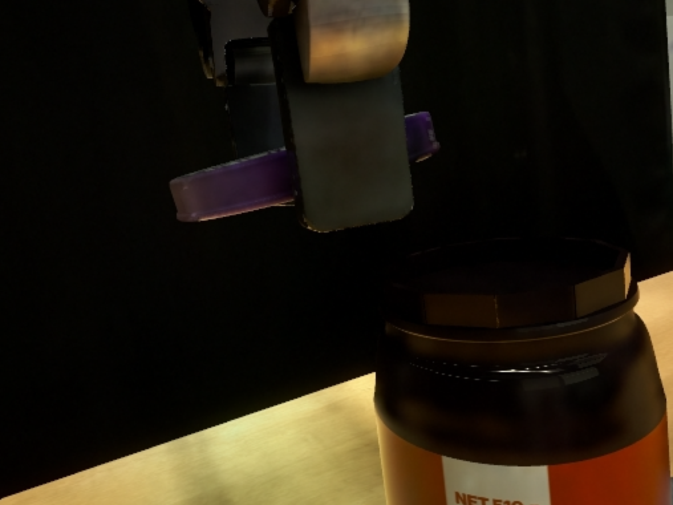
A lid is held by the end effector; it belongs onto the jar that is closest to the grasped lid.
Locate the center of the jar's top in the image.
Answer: x=496, y=260

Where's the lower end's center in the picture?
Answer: x=309, y=182

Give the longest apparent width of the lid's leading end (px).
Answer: 272 px

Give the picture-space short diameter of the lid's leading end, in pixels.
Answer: 21 px

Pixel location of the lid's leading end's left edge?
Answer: x=187, y=214

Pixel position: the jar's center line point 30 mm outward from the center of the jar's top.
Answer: x=485, y=140

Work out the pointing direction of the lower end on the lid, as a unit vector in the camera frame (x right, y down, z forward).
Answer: [0.26, 0.94, 0.21]

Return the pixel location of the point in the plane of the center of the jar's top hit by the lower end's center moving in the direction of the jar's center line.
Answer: x=324, y=280

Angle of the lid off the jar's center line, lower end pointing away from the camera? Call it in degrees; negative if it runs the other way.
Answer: 3

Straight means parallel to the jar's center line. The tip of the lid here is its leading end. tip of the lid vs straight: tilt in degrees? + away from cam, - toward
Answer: +3°

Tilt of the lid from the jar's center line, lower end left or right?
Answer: Right

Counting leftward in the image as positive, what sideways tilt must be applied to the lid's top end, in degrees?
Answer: -6°
